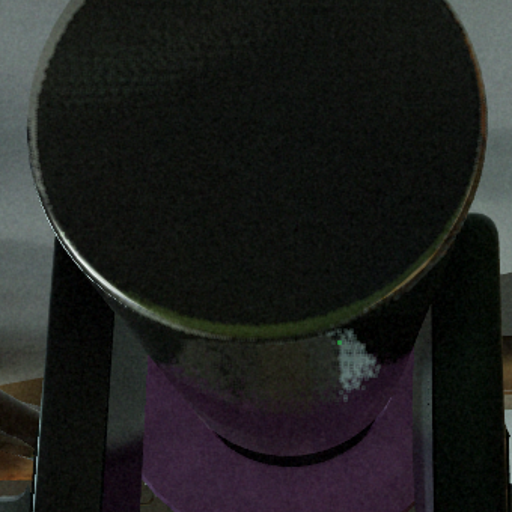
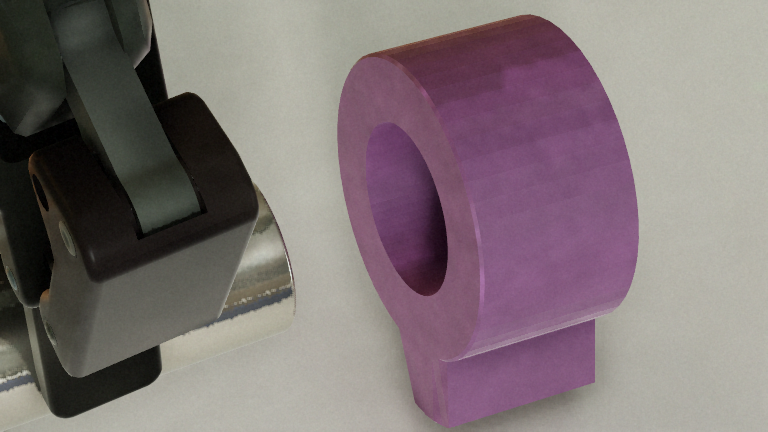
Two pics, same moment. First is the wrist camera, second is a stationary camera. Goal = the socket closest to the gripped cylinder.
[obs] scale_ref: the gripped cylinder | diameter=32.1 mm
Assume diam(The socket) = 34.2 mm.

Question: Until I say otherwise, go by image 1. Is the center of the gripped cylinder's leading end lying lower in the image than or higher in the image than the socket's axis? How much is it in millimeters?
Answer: lower, 1 mm

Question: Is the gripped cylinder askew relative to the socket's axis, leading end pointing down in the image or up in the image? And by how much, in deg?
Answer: down, 3 degrees
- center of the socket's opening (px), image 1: (290, 359)
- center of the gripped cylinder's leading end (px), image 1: (287, 337)
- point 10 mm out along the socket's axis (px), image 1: (290, 351)
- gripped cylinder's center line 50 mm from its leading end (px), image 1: (273, 237)
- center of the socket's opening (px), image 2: (405, 209)
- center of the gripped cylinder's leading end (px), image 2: (259, 248)
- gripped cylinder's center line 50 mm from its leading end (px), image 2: (8, 334)
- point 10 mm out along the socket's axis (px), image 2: (358, 222)
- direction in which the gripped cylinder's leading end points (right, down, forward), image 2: [0.89, -0.30, 0.35]
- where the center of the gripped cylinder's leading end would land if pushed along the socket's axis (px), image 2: (406, 207)
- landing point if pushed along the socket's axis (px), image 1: (289, 363)
